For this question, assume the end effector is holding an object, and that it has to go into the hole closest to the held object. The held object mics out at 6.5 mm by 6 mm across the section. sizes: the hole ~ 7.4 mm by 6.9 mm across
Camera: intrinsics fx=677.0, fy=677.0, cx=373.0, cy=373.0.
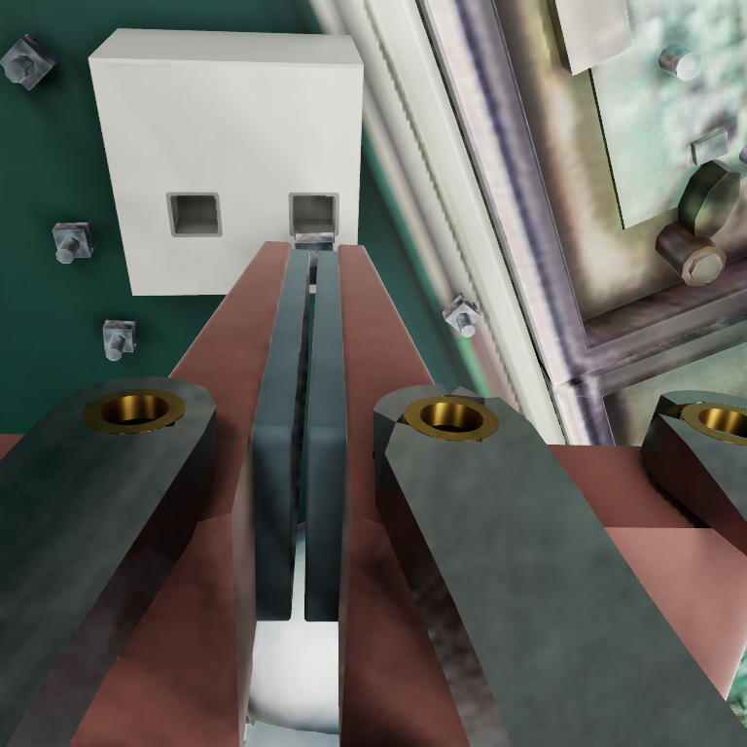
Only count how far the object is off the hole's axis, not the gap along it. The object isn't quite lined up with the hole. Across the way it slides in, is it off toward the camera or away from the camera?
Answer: away
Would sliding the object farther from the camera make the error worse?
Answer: Yes
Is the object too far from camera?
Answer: Yes
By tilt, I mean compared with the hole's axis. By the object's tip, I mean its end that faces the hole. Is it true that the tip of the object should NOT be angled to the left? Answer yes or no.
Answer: no
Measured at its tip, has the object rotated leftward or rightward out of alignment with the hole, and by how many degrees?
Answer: Rightward, 5°
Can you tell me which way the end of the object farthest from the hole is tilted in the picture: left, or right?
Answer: Left
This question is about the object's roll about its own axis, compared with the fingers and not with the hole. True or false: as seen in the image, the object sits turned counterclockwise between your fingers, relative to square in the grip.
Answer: True
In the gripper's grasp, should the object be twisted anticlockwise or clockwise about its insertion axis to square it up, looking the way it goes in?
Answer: Clockwise
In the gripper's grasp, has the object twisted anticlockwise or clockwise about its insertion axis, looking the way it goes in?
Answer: Anticlockwise
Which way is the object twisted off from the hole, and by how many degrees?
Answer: Counterclockwise, 4°
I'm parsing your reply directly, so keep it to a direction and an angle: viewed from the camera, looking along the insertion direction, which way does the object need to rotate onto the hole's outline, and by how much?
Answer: clockwise 4°
